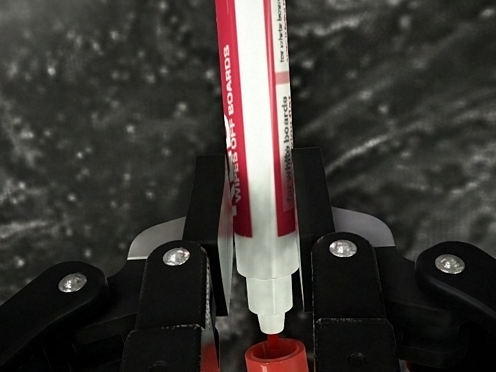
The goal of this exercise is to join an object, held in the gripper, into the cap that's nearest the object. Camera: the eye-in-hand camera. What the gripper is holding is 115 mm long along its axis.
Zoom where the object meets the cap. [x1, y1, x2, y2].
[190, 222, 340, 372]
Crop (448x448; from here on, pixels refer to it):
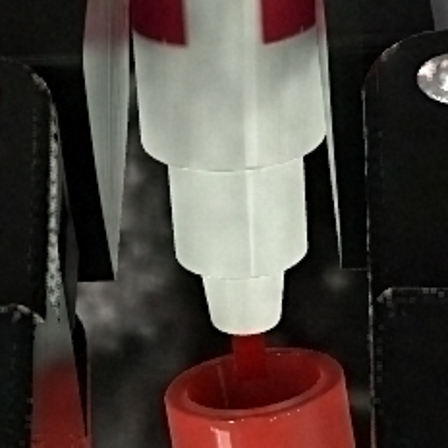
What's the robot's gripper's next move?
Tilt the object's rear end 5° to the left and 7° away from the viewer, pivoting on its leading end. Then push it straight in.
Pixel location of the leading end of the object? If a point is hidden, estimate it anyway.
(250, 373)
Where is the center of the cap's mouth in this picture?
(253, 381)
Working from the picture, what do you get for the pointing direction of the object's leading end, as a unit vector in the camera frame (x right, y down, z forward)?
[0.07, 0.97, 0.22]
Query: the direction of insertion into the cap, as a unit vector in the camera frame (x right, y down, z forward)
[0.16, 0.98, 0.10]
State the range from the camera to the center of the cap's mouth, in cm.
17.2 cm
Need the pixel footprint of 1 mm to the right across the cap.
10.6
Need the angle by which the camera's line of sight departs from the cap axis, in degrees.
69°
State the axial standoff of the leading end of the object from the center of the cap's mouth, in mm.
1.5 mm
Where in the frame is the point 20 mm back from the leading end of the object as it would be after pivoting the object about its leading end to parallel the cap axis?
(217, 166)
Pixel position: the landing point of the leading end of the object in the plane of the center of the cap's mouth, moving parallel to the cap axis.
(252, 388)
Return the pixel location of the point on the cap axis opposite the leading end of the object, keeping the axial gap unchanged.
(251, 366)
